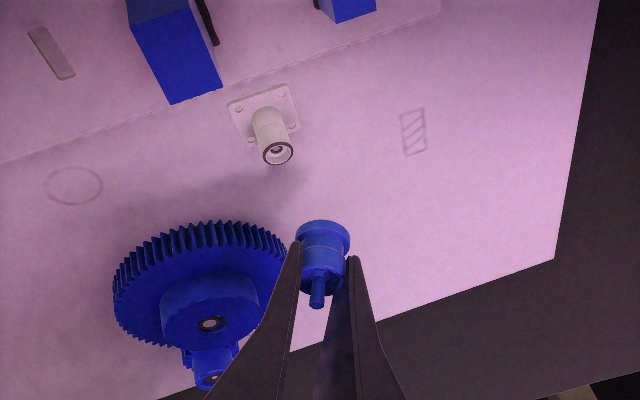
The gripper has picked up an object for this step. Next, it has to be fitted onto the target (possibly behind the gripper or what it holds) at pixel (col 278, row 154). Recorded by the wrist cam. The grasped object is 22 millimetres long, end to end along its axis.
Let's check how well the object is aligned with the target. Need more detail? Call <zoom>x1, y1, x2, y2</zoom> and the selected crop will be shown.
<zoom>210, 80, 440, 310</zoom>
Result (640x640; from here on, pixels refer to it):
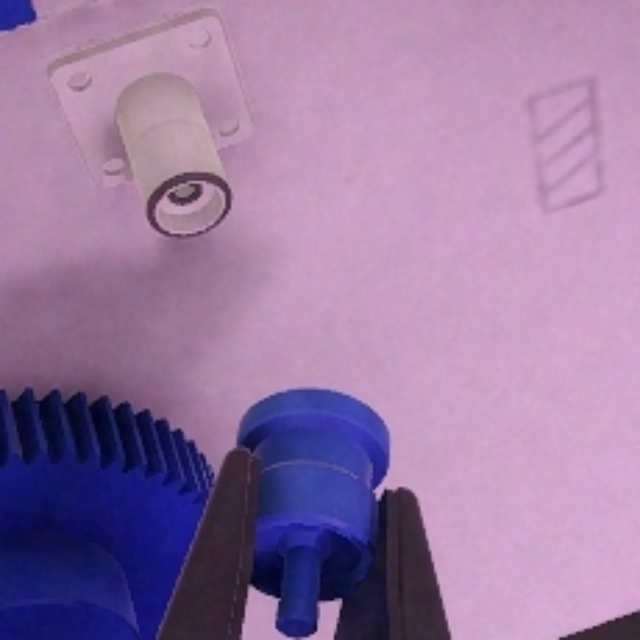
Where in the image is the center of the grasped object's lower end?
(314, 435)
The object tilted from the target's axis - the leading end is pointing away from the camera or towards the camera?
away
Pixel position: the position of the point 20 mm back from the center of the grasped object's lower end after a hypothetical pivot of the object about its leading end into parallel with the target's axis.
(375, 606)
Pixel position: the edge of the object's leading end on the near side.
(300, 384)
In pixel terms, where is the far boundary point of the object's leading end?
(327, 483)
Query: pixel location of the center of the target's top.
(190, 208)
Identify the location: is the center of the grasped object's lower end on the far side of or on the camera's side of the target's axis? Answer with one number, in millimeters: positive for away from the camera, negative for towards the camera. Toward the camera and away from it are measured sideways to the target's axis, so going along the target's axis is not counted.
17.3
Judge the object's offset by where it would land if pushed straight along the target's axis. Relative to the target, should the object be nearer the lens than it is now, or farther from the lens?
Nearer
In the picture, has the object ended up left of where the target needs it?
No
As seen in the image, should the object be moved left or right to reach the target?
Left
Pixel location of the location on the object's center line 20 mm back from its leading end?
(298, 606)
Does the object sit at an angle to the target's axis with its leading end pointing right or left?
right
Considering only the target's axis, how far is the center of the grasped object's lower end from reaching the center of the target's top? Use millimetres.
17.3 mm
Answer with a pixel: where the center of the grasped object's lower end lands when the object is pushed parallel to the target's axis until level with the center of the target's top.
(267, 306)
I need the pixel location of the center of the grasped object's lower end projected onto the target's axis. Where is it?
(235, 342)
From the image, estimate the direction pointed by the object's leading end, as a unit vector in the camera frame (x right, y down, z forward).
[0.07, -0.72, 0.69]
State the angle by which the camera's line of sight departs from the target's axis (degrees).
46°
